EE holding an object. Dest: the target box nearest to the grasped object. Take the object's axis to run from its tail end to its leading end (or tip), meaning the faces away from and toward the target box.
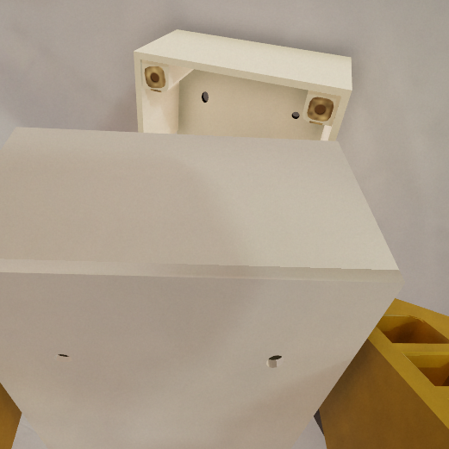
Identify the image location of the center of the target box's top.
[219, 208]
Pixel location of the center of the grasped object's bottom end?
[177, 289]
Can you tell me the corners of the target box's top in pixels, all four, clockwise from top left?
[132, 50], [353, 89], [278, 316], [145, 273]
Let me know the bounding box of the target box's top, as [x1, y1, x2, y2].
[132, 50, 353, 316]
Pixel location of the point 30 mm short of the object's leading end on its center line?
[172, 392]
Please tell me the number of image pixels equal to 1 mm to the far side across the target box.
1.9
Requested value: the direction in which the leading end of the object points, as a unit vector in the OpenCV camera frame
[-0.01, -0.65, 0.76]
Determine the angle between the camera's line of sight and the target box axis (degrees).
42°
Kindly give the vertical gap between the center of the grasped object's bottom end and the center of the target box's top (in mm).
41 mm
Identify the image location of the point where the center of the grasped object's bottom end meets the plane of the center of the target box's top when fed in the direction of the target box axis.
[217, 208]
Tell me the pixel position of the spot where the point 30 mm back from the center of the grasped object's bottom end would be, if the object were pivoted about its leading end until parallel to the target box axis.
[131, 383]
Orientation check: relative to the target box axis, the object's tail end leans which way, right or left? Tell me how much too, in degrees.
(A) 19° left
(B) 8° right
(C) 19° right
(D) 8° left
C
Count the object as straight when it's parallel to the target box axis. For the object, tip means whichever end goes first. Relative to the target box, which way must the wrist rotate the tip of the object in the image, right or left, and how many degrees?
Right, 19 degrees
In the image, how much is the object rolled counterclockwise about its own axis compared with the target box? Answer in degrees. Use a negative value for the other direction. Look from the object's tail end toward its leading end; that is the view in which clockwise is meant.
0
